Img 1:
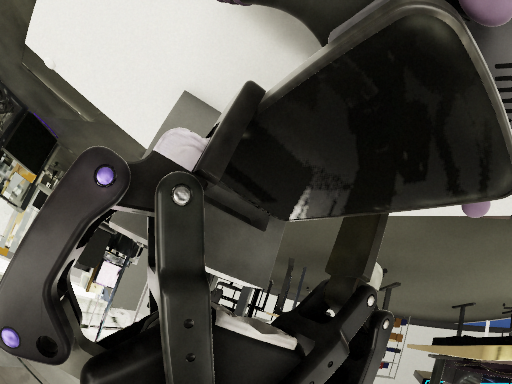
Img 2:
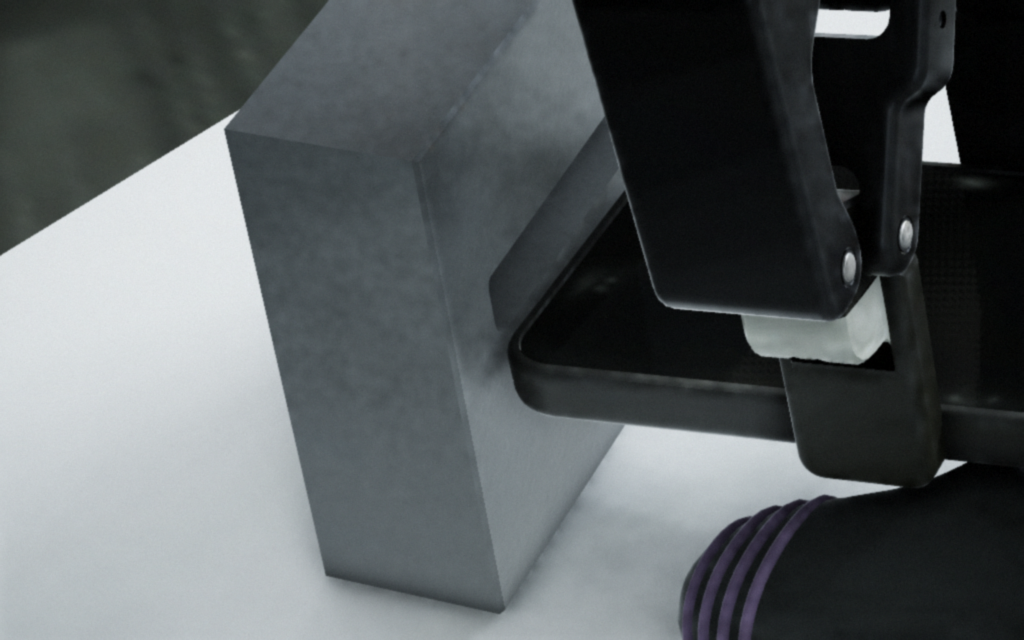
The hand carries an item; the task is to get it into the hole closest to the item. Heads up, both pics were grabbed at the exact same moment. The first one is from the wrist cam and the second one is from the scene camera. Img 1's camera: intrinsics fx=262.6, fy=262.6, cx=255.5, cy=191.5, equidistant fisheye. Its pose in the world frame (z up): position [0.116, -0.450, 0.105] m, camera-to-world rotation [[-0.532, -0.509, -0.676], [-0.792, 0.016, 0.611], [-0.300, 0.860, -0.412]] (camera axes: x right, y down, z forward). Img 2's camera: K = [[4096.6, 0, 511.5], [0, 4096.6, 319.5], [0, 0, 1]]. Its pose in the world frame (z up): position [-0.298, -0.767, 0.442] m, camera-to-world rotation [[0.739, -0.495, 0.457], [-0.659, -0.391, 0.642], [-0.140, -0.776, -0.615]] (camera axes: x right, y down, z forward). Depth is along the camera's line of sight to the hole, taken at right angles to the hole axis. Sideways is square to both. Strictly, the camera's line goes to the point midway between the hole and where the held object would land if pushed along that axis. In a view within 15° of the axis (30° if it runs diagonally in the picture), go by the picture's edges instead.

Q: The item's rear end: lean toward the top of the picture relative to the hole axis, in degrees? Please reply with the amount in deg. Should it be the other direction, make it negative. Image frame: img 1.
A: -3
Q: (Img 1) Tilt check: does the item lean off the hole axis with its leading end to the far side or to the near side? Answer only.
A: Far side
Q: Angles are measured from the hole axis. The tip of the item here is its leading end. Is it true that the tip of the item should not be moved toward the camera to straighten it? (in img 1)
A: No
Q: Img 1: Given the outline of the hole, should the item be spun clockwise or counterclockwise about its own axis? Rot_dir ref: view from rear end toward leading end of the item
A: Counterclockwise
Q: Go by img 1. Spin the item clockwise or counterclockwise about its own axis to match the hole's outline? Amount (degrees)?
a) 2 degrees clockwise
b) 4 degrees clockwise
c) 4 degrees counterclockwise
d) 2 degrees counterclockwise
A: c
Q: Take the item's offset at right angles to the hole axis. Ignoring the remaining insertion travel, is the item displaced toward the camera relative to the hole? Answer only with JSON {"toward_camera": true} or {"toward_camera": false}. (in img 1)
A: {"toward_camera": false}
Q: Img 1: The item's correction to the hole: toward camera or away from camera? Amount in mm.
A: Toward camera, 14.8 mm.
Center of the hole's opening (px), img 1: (220, 198)
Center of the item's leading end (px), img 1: (242, 188)
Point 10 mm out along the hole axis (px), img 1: (228, 195)
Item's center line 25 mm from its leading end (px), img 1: (263, 181)
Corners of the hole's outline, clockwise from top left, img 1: (172, 160), (270, 215), (265, 232), (162, 178)
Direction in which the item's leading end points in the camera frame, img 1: [-0.48, 0.13, 0.87]
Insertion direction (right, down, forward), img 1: [-0.52, 0.21, 0.83]
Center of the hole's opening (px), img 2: (585, 180)
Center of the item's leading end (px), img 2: (580, 273)
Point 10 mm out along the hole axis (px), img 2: (641, 189)
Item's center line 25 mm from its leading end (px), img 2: (721, 285)
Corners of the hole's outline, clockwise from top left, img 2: (666, 28), (675, 87), (498, 341), (487, 281)
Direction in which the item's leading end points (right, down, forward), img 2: [-0.88, -0.08, 0.46]
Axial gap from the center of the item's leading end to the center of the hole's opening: 1.9 mm
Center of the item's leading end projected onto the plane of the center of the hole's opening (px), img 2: (569, 271)
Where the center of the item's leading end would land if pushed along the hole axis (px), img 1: (240, 189)
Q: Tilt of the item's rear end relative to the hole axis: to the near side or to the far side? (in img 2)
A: Near side
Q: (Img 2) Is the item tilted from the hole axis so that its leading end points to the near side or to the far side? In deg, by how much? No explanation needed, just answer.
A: 3 degrees to the far side
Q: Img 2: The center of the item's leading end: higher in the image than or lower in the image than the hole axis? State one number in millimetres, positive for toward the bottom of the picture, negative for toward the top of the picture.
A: +14.8
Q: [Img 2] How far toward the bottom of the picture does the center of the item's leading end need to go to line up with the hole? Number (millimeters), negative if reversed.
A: -14.8
